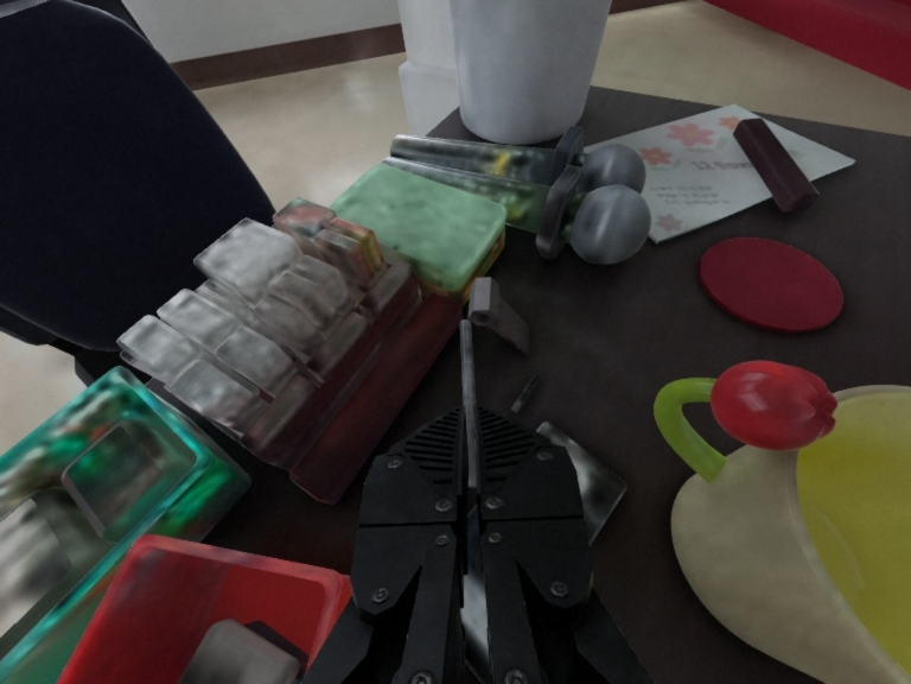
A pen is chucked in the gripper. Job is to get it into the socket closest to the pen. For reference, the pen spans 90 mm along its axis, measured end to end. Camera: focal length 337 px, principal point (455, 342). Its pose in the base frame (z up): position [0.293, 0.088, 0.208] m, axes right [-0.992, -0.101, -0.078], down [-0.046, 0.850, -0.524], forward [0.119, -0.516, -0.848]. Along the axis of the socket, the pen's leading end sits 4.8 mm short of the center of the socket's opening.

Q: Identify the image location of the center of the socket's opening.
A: (482, 318)

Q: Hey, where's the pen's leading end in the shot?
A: (465, 321)

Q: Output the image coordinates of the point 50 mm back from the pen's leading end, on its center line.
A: (469, 401)

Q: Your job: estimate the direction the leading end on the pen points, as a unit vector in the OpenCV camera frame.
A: [-0.03, -0.84, 0.55]

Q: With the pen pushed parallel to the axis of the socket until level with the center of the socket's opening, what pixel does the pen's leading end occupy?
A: (465, 315)

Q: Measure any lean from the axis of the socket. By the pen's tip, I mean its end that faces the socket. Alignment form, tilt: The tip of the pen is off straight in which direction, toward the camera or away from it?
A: The tip is off straight by 2° away from the camera.

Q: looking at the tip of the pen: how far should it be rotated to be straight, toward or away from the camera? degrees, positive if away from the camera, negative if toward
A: -2°

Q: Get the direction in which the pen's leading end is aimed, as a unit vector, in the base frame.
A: [0.13, -0.99, -0.02]

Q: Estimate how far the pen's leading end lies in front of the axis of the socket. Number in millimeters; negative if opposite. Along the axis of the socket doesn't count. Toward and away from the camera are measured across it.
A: 2

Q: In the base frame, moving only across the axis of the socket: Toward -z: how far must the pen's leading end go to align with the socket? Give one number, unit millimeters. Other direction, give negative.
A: 2

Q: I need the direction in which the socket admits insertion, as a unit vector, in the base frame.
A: [0.00, -1.00, 0.00]

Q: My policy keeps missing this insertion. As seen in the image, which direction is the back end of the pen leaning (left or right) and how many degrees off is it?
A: Right, 7 degrees

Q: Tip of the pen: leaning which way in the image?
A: Left

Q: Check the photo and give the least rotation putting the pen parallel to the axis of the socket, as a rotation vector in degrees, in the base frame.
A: [-1, 0, -8]

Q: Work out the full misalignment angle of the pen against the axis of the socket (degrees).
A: 8°
